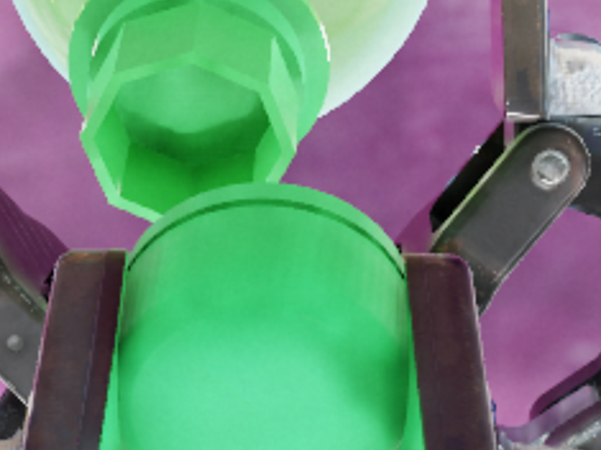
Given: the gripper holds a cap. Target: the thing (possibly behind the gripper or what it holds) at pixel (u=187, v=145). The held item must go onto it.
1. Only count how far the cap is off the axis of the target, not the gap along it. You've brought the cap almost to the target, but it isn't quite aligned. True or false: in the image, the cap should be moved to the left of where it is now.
True
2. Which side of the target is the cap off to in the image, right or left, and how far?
Right, 10 mm
